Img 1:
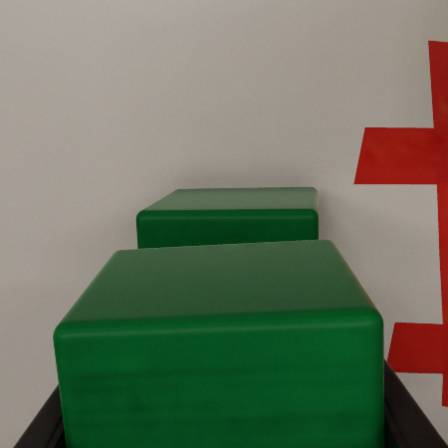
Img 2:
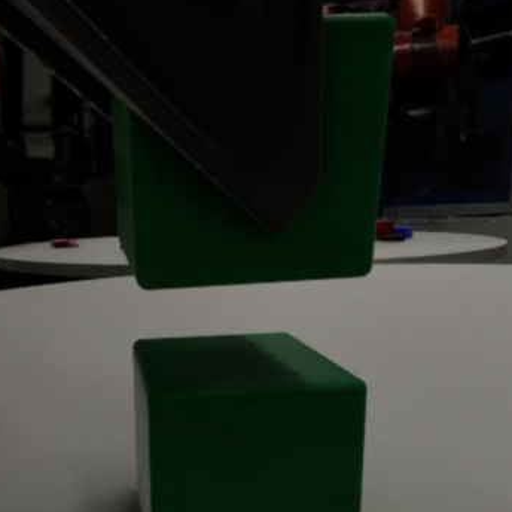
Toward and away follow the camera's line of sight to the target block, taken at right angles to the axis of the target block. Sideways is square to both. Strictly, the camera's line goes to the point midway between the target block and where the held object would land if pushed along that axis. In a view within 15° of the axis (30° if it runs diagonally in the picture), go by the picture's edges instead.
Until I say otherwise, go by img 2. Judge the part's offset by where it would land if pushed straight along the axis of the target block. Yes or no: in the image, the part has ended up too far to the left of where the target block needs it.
Yes

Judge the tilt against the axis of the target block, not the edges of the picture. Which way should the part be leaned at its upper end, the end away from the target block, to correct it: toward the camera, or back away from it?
Back away from it

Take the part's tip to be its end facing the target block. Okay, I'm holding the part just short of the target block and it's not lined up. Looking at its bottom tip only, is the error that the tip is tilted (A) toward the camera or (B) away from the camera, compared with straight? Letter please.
B

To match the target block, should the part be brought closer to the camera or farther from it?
Farther

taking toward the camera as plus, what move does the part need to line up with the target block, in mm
-5.0 mm
